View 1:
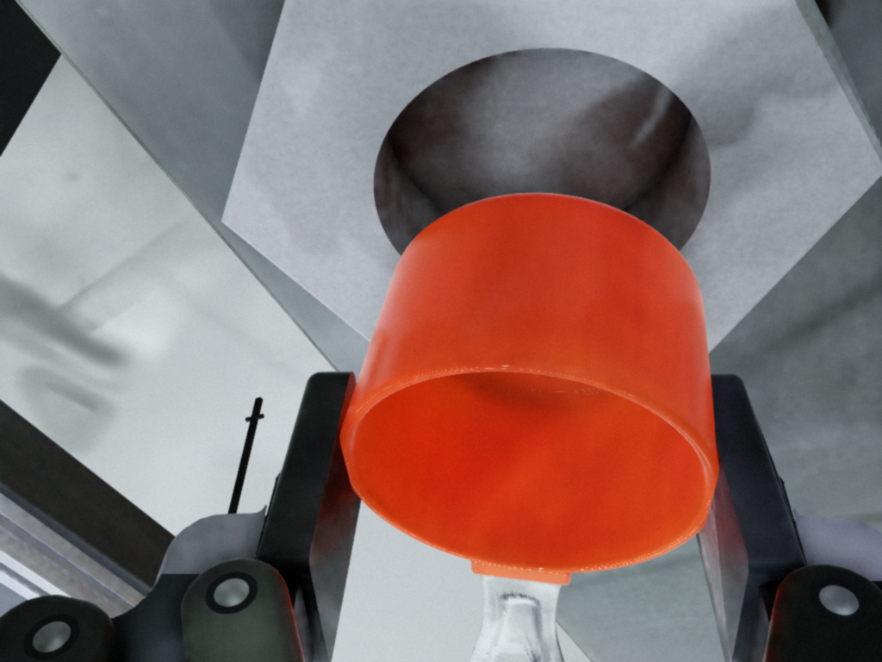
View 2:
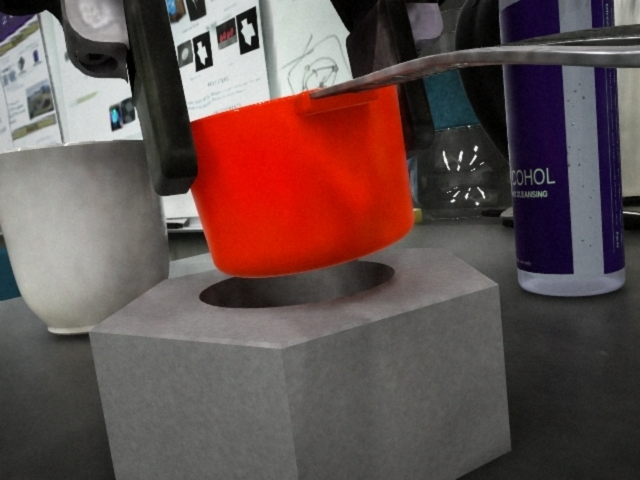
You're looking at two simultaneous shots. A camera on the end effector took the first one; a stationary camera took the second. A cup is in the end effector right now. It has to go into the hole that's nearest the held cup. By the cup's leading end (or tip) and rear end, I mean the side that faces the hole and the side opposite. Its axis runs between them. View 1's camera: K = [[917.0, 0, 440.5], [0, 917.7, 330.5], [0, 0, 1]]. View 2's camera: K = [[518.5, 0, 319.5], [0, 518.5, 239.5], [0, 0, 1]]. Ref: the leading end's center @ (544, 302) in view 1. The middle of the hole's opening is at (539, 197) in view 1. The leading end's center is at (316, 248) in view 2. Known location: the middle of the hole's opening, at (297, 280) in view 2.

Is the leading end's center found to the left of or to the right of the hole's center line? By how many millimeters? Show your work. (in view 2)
Leading end at (316, 248), hole at (297, 280)
Gap along the axis ≈ 10.3 mm
Pushed straight in, it lands at (320, 287)
Its miss has a component of 22.2 px to the right
Scale that way ≈ 3.75 px/mm
Offset = 22.2 / 3.75 = 5.9 mm
Answer: Right, 5.9 mm

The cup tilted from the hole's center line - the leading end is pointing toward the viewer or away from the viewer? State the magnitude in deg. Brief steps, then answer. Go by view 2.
If it were straight, the cup would be seen about 82° from end-on
It's seen about 78° from end-on
Its rear end leans 82 - 78 = 4° toward the viewer, so its leading end points away from the viewer
Answer: Away, 4°

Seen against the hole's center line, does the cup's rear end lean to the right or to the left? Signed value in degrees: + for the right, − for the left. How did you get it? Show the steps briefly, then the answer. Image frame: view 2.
Leading end at (316, 248)
30 mm back along its center line: (289, 129)
If it were straight, that would be at (301, 127)
The difference has a component of 12.3 px to the left
At about 4.12 px/mm, that's 12.3 / 4.12 = 3.0 mm
Its rear end leans asin(3.0 / 30) = 6° that way, so its leading end points to the right
Answer: -6

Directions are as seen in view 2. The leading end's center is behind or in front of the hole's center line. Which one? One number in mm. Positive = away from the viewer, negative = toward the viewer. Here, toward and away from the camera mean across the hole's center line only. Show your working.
View 2: leading end at (316, 248), hole at (297, 280)
View 1: leading end at (544, 302), hole at (539, 197)
Let g be the gap along the axis, d the offset away from view 2's camera, and s the offset to the right in view 2
s ≈ 5.9 mm
In view 2 it looks 7.5 mm out along the axis: 0.98 g + 0.2 d = 7.5
In view 1 it looks 17.3 mm out along the axis: 0.64 g - 0.7 d + 0.32 s = 17.3
Solving: g = 10.2 mm, d = -12.7 mm
Answer: -12.7
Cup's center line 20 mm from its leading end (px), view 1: (533, 398)
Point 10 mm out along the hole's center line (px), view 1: (541, 238)
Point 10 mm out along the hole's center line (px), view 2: (293, 245)
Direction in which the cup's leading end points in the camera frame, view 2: [0.21, 0.96, 0.19]
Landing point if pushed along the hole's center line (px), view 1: (542, 259)

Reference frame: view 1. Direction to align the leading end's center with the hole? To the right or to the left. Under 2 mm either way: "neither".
neither

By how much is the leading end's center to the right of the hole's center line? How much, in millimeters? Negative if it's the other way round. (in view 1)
0.2
